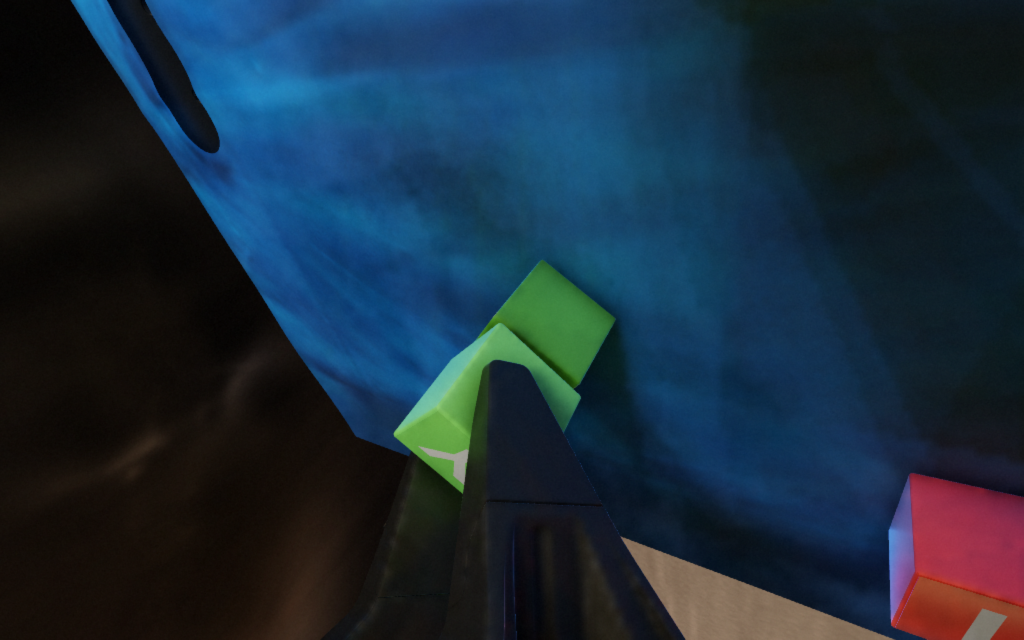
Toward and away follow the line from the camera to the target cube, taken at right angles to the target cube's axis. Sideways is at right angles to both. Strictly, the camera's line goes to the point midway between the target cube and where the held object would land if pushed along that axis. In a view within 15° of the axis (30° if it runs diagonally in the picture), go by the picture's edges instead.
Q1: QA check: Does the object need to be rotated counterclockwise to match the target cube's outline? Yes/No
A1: Yes
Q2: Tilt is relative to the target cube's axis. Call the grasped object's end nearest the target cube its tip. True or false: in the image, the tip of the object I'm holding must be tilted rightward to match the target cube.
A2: True
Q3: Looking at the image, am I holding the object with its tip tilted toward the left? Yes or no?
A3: Yes
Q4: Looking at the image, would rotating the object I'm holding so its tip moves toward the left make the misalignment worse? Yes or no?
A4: Yes
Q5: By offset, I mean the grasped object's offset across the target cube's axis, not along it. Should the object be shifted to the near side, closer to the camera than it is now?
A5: No
